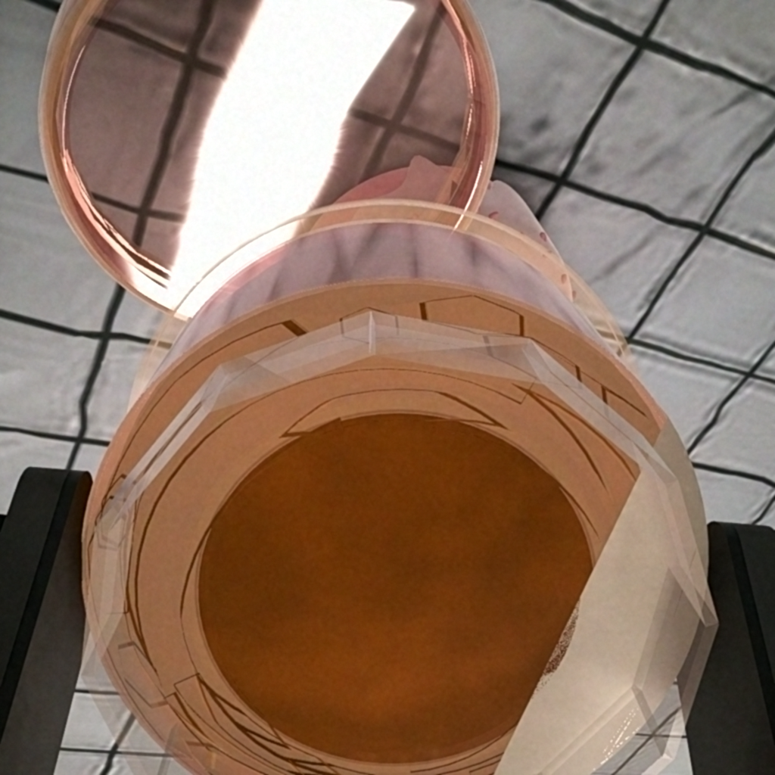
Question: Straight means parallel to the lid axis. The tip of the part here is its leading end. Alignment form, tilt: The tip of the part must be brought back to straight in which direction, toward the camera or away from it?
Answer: The tip must be brought back 23.3° toward the camera.
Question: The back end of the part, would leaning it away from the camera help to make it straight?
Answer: Yes
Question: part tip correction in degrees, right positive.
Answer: -5.1
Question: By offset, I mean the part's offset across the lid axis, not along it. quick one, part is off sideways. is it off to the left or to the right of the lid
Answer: to the right
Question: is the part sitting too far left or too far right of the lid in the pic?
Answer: too far right
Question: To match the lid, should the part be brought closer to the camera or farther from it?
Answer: Closer
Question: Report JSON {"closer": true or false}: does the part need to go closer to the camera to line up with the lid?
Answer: {"closer": true}
